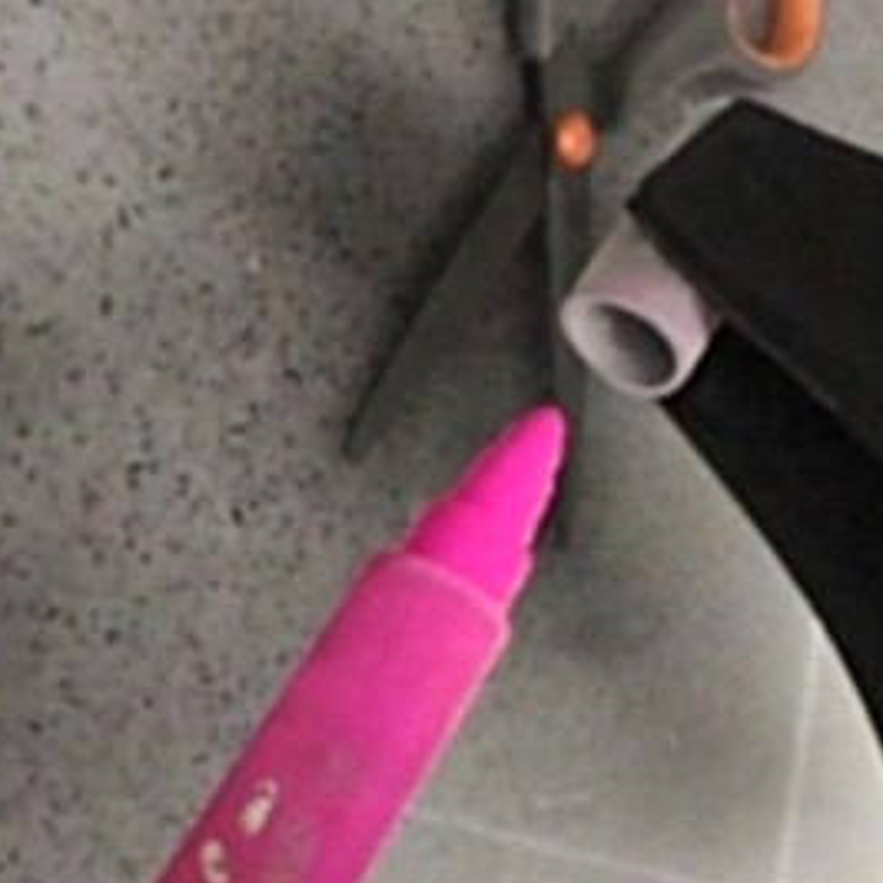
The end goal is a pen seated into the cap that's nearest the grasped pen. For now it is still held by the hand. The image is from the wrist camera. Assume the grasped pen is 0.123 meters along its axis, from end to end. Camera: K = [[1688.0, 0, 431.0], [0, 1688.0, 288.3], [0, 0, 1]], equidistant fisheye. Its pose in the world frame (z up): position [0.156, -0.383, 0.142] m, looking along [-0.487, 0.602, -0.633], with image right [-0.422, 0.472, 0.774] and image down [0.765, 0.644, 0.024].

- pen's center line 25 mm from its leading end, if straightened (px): [427, 598]

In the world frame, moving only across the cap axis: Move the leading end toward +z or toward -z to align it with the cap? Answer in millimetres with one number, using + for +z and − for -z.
+3
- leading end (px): [552, 412]

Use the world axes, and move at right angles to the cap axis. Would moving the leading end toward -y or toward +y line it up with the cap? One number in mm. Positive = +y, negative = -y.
0

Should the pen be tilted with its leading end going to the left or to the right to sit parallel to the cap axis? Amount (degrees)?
2.3° right

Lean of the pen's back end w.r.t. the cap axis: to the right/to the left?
right
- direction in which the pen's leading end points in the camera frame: [0.47, -0.68, 0.57]
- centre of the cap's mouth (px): [624, 345]
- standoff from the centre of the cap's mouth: 11 mm
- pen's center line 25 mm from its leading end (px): [437, 600]

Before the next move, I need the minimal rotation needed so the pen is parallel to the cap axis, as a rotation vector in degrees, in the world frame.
[0, 3, 0]
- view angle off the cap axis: 55.4°
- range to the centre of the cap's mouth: 17.7 cm
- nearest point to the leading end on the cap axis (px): [577, 418]

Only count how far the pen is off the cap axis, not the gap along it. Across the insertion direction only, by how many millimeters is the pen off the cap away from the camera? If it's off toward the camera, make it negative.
+2 mm

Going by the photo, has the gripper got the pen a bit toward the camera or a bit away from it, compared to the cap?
A bit away from the camera, 2 mm.
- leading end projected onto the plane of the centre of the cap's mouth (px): [600, 340]
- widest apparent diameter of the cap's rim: 119 px
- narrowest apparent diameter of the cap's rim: 67 px

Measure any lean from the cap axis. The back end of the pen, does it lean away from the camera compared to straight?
No

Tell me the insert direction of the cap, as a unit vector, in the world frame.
[-0.99, 0.13, 0.04]
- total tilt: 2.9°
